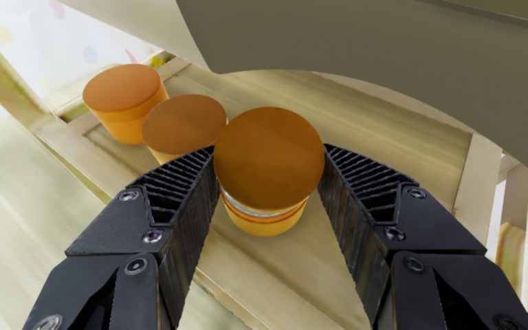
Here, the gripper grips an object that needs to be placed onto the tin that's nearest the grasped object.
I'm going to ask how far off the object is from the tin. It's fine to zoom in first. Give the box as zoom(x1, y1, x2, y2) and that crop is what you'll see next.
zoom(190, 60, 370, 240)
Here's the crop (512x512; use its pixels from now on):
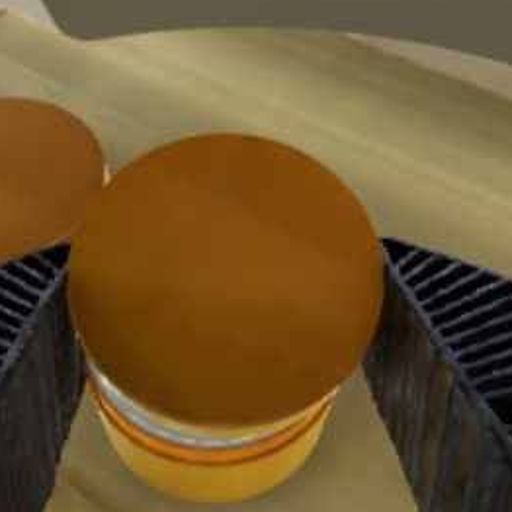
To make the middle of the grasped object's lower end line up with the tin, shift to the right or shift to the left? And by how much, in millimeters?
Left, 2 mm
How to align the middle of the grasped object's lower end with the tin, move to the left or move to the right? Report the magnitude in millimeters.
Left, 2 mm
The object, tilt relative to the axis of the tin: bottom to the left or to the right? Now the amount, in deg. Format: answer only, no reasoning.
Right, 1 deg
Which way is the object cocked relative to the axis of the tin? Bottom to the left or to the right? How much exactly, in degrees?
Right, 1 deg
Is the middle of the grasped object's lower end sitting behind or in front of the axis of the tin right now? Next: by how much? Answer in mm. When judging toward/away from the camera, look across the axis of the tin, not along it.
0 mm
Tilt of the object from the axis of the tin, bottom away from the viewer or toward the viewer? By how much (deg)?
Away, 15 deg
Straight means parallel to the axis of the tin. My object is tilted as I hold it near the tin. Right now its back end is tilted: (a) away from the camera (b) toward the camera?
b
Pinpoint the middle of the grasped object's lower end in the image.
(224, 291)
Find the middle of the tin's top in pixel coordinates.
(213, 324)
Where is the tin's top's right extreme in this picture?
(344, 325)
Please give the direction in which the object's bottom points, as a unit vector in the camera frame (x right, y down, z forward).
[0.02, 0.33, 0.94]
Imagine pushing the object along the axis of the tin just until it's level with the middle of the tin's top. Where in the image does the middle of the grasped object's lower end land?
(223, 324)
